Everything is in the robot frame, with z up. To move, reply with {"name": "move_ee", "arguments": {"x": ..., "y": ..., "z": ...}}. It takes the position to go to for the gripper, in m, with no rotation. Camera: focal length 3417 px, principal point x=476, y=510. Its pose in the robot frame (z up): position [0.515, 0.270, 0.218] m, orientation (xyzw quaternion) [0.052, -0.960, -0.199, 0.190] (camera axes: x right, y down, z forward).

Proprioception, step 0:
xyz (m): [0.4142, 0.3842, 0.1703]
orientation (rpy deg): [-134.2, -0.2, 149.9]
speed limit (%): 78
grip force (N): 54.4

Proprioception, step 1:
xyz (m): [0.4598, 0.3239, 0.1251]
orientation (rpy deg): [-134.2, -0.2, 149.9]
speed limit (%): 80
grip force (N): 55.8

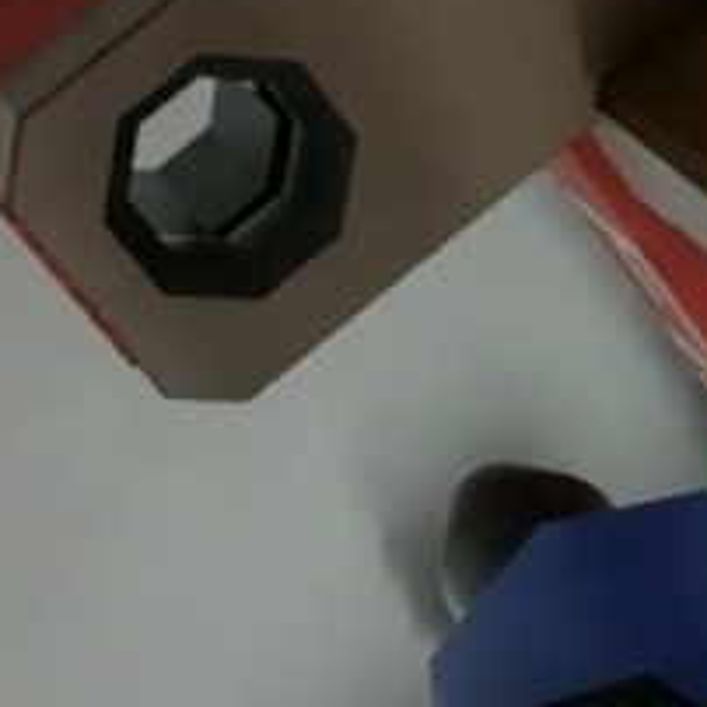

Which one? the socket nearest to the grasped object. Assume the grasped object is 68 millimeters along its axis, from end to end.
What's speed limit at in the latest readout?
80%
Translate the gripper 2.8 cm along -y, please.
{"name": "move_ee", "arguments": {"x": 0.4598, "y": 0.2959, "z": 0.1251}}
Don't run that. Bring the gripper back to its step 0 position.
{"name": "move_ee", "arguments": {"x": 0.4142, "y": 0.3842, "z": 0.1703}}
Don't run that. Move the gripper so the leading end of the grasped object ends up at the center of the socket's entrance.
{"name": "move_ee", "arguments": {"x": 0.4655, "y": 0.3176, "z": 0.1015}}
